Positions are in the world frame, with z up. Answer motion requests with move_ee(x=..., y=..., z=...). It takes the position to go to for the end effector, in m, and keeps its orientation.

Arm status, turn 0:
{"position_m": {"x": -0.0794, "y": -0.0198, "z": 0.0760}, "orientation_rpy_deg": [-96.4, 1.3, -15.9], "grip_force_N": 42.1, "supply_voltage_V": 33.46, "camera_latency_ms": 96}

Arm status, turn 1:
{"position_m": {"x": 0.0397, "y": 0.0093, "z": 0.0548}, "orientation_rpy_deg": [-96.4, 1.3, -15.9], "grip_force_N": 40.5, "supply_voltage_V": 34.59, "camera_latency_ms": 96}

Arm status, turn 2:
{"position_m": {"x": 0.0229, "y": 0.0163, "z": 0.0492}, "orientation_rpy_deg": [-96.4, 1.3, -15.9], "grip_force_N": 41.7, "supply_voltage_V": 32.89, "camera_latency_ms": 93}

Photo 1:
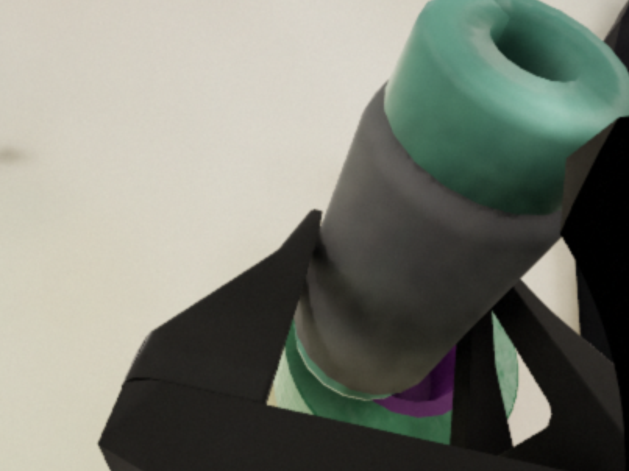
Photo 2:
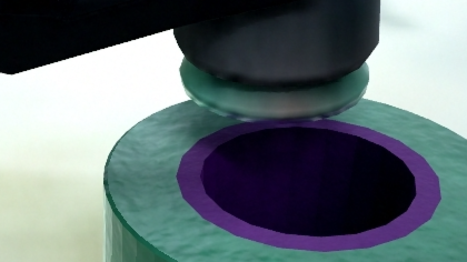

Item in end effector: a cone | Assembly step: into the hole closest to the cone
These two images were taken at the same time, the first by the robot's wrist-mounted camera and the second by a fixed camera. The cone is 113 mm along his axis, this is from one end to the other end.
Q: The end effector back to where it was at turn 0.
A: move_ee(x=-0.0794, y=-0.0198, z=0.0760)
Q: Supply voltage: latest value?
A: 32.89 V
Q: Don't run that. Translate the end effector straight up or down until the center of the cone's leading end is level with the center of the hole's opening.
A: move_ee(x=0.0229, y=0.0163, z=0.0347)
